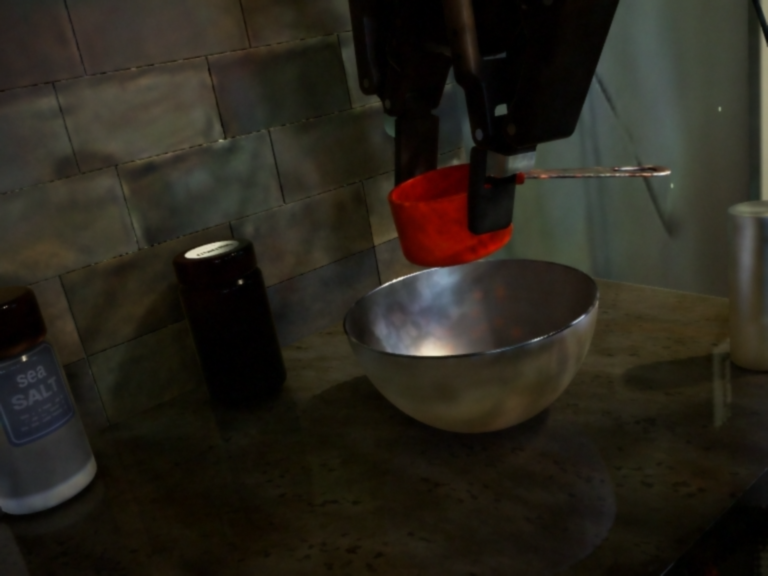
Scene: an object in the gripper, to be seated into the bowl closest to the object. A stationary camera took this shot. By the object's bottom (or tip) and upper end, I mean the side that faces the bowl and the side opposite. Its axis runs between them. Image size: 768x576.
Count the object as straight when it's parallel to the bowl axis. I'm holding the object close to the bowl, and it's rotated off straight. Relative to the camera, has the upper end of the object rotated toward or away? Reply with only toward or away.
toward
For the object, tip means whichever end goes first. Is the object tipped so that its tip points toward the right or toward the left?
Its tip points toward the right.
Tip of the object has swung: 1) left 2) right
2
